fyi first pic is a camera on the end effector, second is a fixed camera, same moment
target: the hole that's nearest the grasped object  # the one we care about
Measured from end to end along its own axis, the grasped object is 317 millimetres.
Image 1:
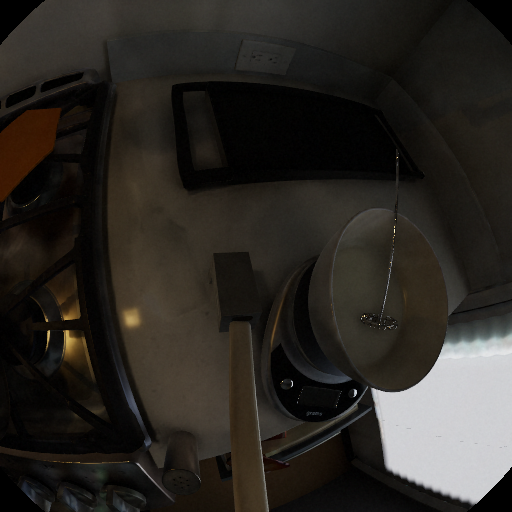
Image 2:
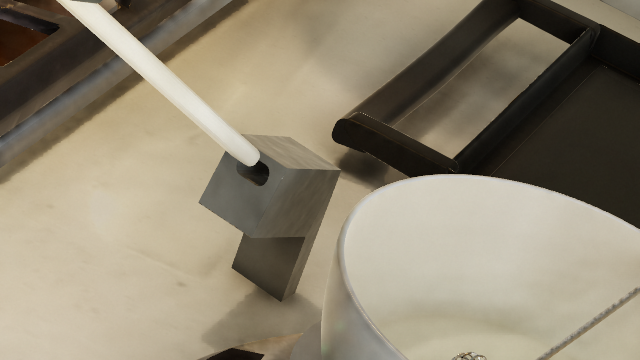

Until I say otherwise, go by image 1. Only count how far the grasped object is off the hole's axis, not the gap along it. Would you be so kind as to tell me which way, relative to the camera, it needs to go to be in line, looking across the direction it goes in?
Away from the camera
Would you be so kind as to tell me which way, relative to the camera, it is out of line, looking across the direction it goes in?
Toward the camera
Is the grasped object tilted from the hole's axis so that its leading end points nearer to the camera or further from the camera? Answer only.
further
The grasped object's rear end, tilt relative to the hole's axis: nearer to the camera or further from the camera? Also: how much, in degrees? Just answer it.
nearer, 18 degrees
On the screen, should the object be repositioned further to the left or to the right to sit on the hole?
It should be repositioned further to the right.
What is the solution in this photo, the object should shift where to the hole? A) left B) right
B
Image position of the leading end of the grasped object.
[239, 322]
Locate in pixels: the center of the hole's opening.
[242, 319]
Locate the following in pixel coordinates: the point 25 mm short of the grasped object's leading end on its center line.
[240, 353]
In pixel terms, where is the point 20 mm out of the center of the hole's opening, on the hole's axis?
[247, 344]
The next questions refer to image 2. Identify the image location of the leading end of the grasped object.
[247, 155]
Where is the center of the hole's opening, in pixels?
[252, 169]
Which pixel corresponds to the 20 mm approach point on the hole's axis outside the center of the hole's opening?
[231, 169]
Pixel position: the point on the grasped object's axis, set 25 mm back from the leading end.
[222, 134]
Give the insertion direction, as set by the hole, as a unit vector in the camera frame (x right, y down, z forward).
[0.42, 0.01, 0.91]
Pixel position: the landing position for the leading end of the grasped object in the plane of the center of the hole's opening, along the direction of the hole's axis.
[252, 155]
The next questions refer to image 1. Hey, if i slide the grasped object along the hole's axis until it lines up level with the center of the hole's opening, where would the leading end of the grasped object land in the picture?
[238, 316]
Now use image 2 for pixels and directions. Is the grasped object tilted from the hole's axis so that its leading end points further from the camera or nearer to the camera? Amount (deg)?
nearer, 1 degree
